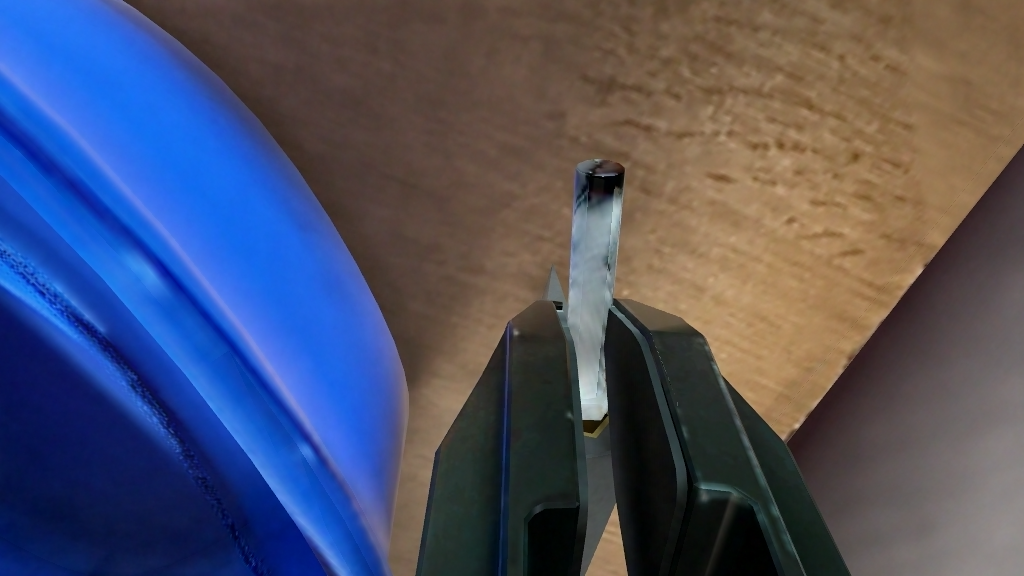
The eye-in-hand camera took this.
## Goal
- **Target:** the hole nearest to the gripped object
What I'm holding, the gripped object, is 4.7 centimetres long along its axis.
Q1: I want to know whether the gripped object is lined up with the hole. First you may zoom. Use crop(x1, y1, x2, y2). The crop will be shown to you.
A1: crop(410, 170, 710, 470)
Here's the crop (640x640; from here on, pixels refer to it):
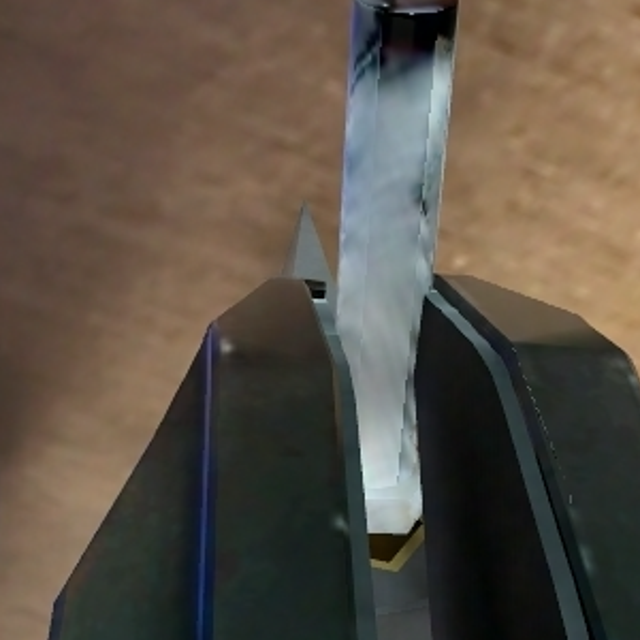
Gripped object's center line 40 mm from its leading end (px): (400, 79)
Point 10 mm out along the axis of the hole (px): (373, 411)
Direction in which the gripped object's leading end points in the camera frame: [0.00, 0.86, 0.52]
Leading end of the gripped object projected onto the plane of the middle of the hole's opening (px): (363, 512)
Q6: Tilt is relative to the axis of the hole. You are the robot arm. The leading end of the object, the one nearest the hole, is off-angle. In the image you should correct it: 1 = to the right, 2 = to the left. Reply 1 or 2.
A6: 2
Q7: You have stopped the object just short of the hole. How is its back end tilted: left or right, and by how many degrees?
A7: Left, 12°
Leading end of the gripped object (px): (369, 496)
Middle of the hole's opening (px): (339, 504)
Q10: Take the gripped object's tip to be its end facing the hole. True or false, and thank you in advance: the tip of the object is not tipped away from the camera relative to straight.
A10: False
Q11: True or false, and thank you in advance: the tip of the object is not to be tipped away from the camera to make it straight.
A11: True
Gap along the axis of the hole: 1.8 mm
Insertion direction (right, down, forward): [-0.25, 0.88, 0.40]
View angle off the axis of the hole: 58°
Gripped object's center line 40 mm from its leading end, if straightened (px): (523, 74)
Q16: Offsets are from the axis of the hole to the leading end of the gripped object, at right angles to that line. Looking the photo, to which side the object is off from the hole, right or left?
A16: Right
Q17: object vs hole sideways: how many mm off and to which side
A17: 2.2 mm, right
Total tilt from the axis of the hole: 16°
